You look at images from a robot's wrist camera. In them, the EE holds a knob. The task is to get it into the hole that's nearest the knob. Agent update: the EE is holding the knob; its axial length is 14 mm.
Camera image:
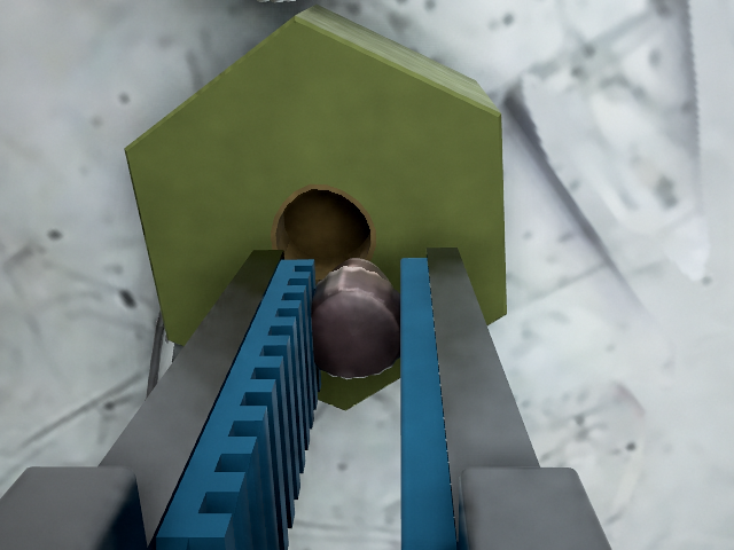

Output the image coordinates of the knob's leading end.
x=358, y=284
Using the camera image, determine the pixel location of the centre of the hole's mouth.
x=322, y=236
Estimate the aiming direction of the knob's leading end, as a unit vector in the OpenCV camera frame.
[0.03, -0.39, 0.92]
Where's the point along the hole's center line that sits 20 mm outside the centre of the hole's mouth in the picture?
x=307, y=298
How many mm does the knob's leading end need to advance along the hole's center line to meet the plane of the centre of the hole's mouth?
7.2 mm
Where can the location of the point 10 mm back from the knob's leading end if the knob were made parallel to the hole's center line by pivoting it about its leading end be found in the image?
x=355, y=318
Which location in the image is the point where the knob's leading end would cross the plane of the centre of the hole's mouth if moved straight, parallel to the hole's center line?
x=360, y=263
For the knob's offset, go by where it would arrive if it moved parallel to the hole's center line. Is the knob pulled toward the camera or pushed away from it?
pushed
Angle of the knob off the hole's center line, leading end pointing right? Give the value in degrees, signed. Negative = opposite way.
0
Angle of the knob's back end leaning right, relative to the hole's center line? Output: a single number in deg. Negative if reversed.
0
